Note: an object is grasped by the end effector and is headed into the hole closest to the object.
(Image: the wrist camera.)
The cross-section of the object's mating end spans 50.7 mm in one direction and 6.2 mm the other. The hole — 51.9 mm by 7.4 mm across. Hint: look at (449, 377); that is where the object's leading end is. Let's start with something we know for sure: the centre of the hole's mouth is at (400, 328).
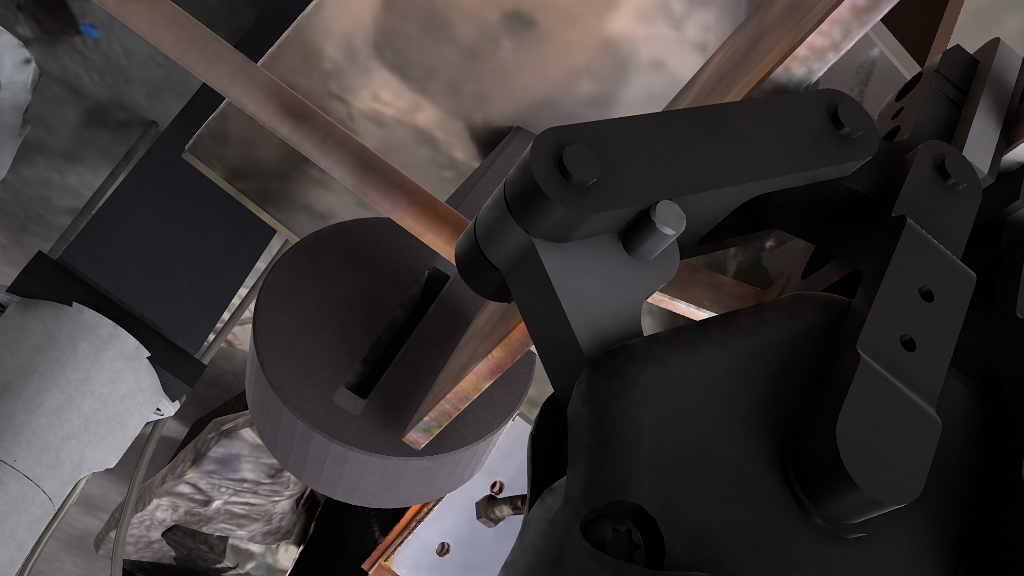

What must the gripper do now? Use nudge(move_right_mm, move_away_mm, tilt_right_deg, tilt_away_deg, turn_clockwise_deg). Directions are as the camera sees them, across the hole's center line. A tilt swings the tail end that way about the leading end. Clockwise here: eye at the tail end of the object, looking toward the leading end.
nudge(-18.2, 13.3, -11, 1, 1)
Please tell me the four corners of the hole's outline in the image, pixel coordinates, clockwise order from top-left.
(431, 264), (452, 276), (365, 400), (342, 387)
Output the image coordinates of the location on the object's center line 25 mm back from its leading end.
(486, 338)
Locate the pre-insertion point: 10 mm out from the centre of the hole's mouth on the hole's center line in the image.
(406, 309)
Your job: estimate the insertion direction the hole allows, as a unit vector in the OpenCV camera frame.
[-0.27, 0.56, 0.78]
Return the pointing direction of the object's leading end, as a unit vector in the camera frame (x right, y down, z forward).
[-0.43, 0.48, 0.76]
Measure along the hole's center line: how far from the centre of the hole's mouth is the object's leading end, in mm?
5.7 mm
